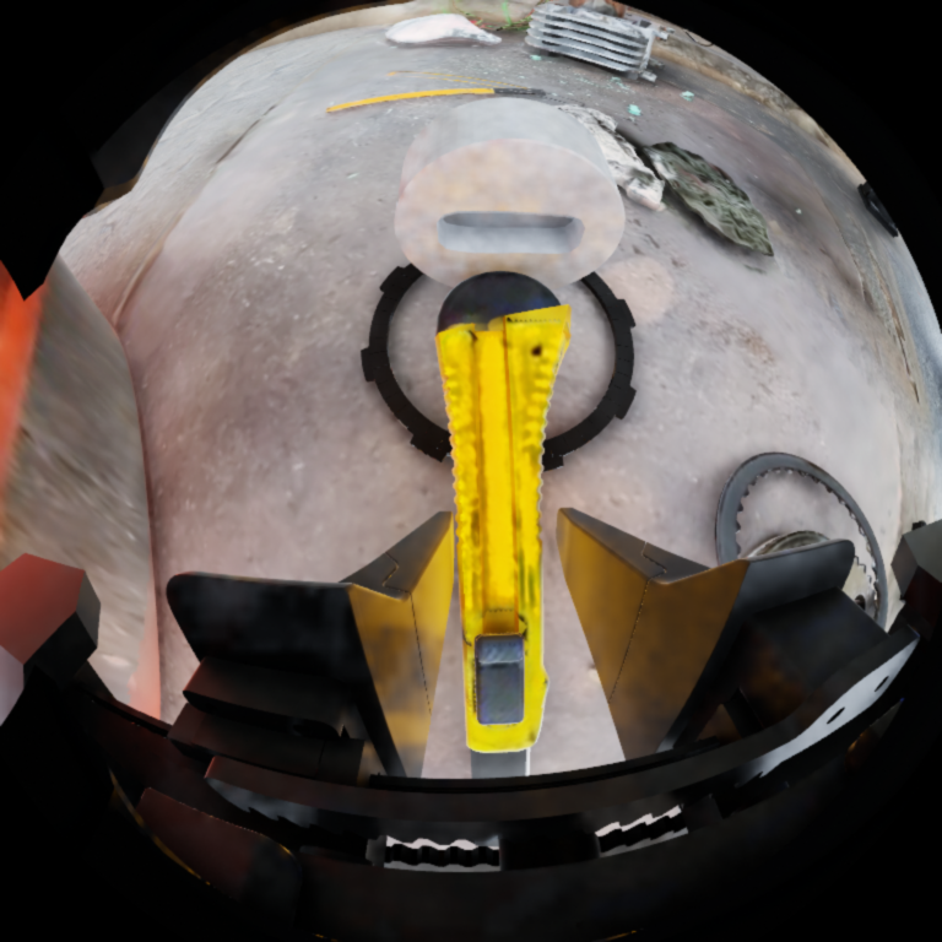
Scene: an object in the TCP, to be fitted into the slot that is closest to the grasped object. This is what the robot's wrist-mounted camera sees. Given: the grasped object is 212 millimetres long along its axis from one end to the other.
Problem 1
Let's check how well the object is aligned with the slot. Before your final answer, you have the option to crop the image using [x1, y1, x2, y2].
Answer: [240, 170, 780, 710]
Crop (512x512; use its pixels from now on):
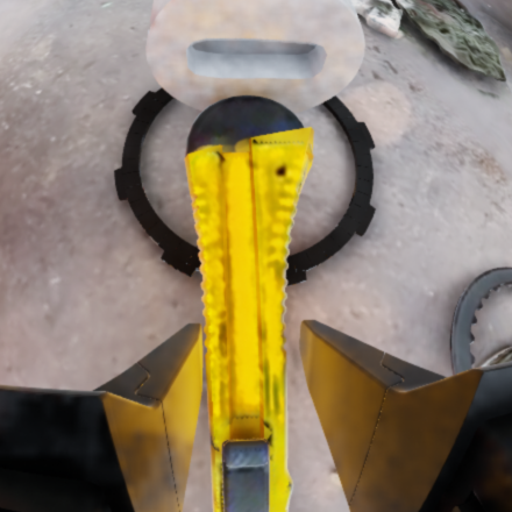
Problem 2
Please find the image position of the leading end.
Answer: (245, 100)
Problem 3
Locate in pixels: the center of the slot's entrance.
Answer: (256, 59)
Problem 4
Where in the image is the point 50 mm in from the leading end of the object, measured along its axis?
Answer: (253, 232)
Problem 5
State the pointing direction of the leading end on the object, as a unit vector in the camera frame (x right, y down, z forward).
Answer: [-0.03, -0.99, 0.11]
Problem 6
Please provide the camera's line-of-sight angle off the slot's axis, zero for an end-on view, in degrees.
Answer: 45°
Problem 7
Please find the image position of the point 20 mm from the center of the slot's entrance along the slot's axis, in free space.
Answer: (261, 108)
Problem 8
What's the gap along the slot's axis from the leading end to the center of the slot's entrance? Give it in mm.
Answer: 0.5 mm
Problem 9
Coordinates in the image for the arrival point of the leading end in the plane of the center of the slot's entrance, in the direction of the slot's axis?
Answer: (245, 99)
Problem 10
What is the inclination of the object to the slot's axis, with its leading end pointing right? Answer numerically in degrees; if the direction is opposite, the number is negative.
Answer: -1
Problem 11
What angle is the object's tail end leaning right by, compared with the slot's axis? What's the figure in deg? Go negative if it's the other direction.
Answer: 1
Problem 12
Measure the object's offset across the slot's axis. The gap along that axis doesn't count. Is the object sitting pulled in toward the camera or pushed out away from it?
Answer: Pushed out away from the camera, 20.4 mm.
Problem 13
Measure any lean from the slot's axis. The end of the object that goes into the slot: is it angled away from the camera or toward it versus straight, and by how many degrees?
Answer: Toward the camera, 3°
